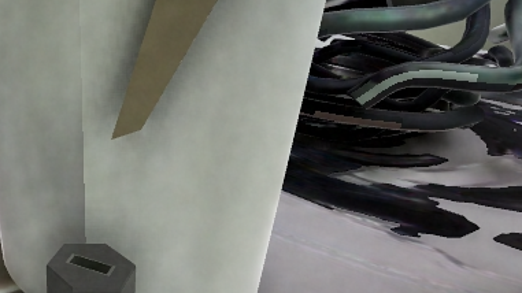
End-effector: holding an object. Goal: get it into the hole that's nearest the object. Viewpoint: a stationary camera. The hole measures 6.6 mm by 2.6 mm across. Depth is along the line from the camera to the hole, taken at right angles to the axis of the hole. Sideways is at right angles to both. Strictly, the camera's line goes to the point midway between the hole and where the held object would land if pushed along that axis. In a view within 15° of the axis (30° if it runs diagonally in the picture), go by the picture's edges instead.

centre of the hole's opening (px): [90, 264]
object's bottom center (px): [115, 138]
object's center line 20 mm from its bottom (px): [169, 34]
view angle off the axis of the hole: 54°
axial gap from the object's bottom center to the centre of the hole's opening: 22 mm
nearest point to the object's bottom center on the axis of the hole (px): [90, 154]
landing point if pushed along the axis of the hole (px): [113, 245]
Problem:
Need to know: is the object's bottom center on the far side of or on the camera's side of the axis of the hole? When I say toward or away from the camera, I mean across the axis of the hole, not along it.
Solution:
far side
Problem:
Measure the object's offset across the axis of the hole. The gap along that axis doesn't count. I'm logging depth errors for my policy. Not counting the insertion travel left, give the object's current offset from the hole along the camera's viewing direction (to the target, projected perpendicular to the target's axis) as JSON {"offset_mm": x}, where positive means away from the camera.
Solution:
{"offset_mm": 7}
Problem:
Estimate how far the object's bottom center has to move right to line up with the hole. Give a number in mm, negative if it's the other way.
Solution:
-4
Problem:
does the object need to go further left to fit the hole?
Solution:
yes
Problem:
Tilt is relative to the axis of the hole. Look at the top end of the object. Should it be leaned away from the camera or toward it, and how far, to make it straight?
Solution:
Away from the camera, 9 degrees
